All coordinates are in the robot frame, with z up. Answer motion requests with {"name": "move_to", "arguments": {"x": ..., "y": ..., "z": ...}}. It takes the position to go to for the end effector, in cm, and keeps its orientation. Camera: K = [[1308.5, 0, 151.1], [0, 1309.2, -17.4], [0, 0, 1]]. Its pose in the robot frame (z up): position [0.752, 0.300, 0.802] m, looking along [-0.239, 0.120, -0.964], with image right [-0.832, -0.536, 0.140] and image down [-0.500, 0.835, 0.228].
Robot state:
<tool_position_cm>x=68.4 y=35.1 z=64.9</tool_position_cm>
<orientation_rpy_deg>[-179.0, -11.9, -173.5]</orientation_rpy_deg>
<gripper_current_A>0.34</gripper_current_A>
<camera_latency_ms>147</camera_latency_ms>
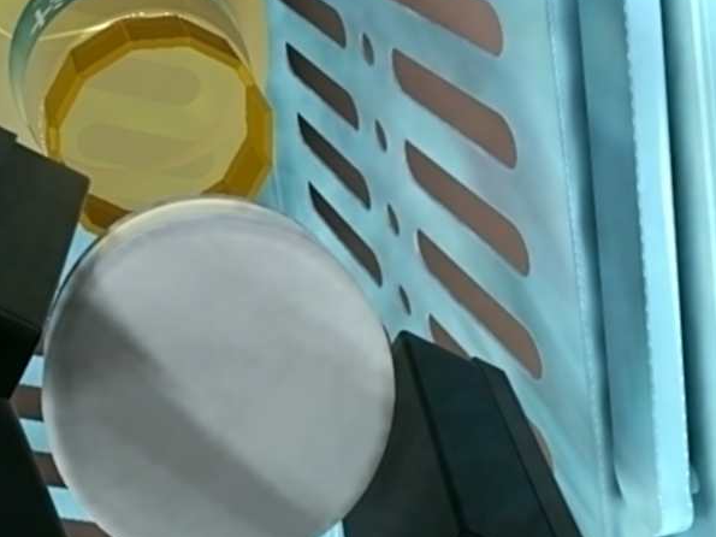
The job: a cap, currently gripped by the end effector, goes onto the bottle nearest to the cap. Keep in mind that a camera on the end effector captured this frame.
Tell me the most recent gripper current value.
0.34 A
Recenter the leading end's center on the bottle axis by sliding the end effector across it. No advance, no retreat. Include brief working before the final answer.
Now at x=68.4 y=35.1 z=64.9
Move by x=0.8 y=-1.2 z=0.0
x: 68.4 + 0.8 = 69.2
y: 35.1 - 1.2 = 33.9
z: 64.9 + 0.0 = 64.9
=> {"name": "move_to", "arguments": {"x": 69.2, "y": 33.9, "z": 64.9}}
